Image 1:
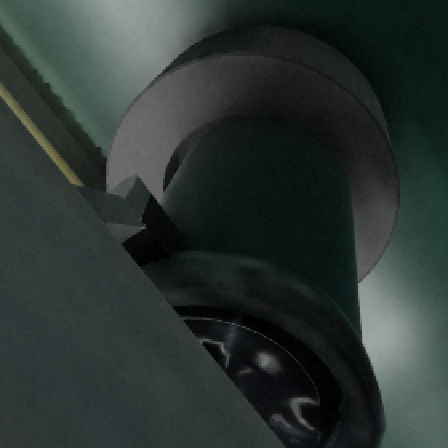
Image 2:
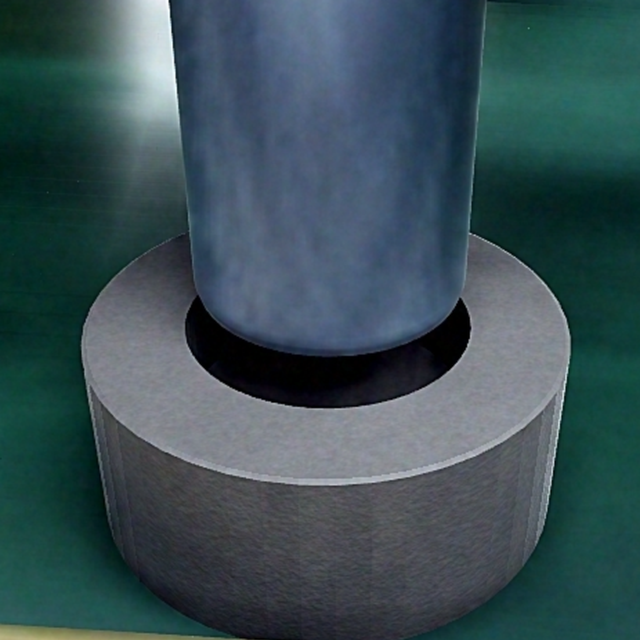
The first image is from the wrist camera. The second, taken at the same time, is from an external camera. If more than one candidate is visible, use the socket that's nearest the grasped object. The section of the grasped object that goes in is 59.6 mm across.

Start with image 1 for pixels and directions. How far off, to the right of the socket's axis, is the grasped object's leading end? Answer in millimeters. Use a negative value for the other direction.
4.9

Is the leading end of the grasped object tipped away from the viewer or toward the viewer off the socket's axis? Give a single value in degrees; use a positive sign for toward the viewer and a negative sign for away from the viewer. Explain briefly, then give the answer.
If it were straight, the grasped object would be seen about 28° from end-on
It's seen about 28° from end-on
Its rear end leans 28 - 28 = 0°
Answer: 0

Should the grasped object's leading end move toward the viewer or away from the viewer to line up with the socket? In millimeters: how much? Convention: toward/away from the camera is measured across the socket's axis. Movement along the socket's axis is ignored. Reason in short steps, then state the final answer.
Image 1: leading end at [264, 192], socket at [248, 197]
Image 2: leading end at [330, 284], socket at [328, 320]
Let g be the gap along the axis, d the offset away from image 1's camera, and s the offset to the right in image 1
s ≈ 4.9 mm
In image 1 it looks -3.1 mm out along the axis: 0.48 g + 0.88 d - 0.02 s = -3.1
In image 2 it looks 7.9 mm out along the axis: 0.83 g - 0.45 d + 0.34 s = 7.9
Solving: g = 4.4 mm, d = -5.8 mm
Answer: away, 5.8 mm
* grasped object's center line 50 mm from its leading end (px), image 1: [243, 278]
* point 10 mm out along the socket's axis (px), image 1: [244, 210]
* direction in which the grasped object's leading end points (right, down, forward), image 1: [0.12, -0.34, 0.93]
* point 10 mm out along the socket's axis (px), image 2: [328, 281]
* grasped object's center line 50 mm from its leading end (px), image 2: [329, 70]
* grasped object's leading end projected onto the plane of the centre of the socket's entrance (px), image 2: [330, 301]
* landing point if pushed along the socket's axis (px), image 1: [265, 186]
